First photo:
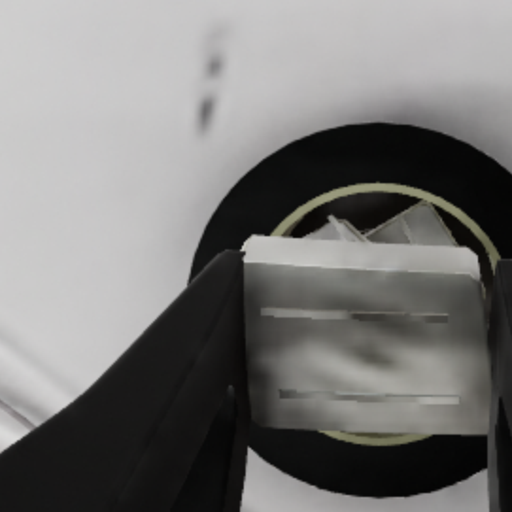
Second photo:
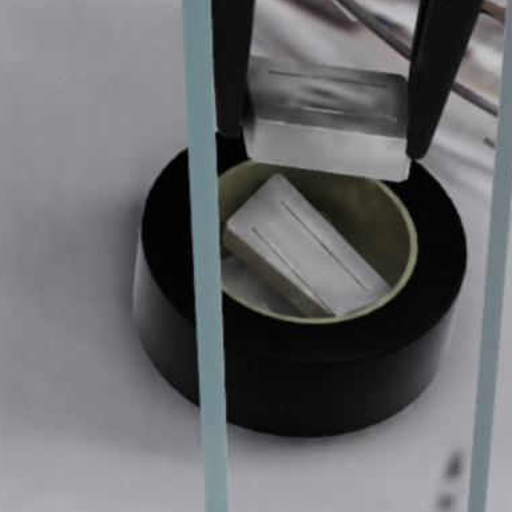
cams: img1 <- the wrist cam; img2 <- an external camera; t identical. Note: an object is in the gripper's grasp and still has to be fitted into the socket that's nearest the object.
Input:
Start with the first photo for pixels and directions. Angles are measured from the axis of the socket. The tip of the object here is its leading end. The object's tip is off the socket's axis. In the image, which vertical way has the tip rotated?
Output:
Up

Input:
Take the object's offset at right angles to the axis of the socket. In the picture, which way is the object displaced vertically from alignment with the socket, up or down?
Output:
Up

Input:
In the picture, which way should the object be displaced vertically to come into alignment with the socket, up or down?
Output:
Down
